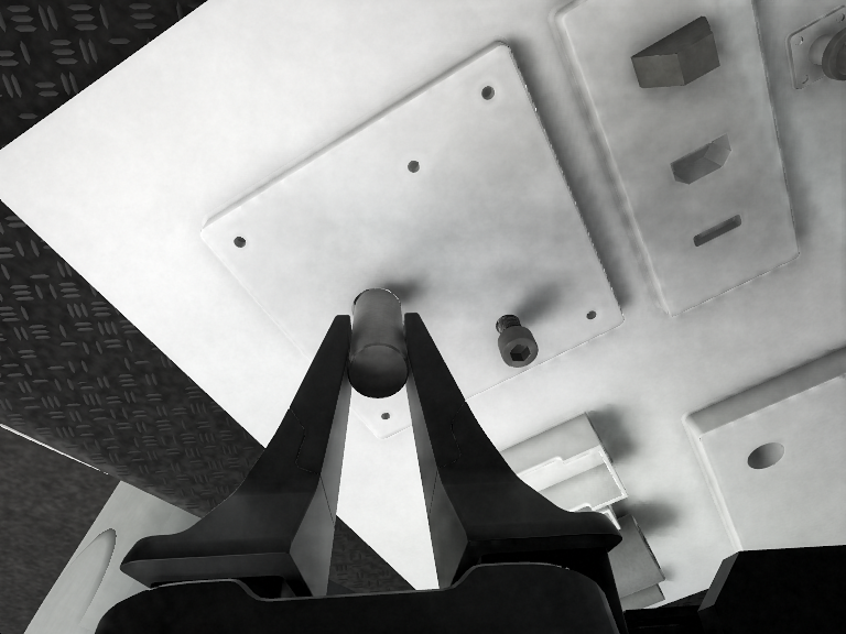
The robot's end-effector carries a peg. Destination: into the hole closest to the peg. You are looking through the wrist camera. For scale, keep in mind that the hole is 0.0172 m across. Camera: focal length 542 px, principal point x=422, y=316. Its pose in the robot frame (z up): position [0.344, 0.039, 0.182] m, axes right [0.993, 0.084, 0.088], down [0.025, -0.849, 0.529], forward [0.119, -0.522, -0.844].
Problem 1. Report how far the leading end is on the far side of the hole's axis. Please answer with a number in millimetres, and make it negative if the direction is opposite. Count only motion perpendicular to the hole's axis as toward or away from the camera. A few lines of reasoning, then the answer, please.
Leading end at x=377, y=310, hole at x=376, y=309
Gap along the axis ≈ 6.6 mm
Pushed straight in, it lands at x=377, y=300
Its miss has a component of 8.6 px toward the camera
Scale that way ≈ 2.42 px/mm
Offset = 8.6 / 2.42 = 3.6 mm
Answer: -3.6
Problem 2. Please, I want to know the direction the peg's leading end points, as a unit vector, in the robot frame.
[0.02, -0.21, -0.98]
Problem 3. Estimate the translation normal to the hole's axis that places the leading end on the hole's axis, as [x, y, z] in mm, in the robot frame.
[-0.1, -3.6, 0.0]
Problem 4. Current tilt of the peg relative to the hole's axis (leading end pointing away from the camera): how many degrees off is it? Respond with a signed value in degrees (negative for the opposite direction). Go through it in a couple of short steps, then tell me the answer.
If it were straight, the peg would be seen about 31° from end-on
It's seen about 19° from end-on
Its back end leans 31 - 19 = 12° toward the camera, so its leading end points away from the camera
Answer: 12
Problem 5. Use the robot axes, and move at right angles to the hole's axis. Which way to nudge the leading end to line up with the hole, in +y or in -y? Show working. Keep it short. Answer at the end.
Move right ≈ -0.4 mm, along [1.00, 0.07, 0.00]
Move away from the camera ≈ 3.6 mm, along [0.07, -1.00, 0.00]
y: -0.4 × 0.07 + 3.6 × -1.0 = -3.6 mm
Answer: -y
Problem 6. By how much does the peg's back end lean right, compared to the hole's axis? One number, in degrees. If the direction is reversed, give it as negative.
-1
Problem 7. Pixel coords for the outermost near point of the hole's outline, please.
x=376, y=288
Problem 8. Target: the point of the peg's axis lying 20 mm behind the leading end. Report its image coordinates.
x=377, y=331
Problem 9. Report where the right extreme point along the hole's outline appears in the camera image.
x=401, y=308
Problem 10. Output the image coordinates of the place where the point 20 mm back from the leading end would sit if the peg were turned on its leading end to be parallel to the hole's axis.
x=379, y=343
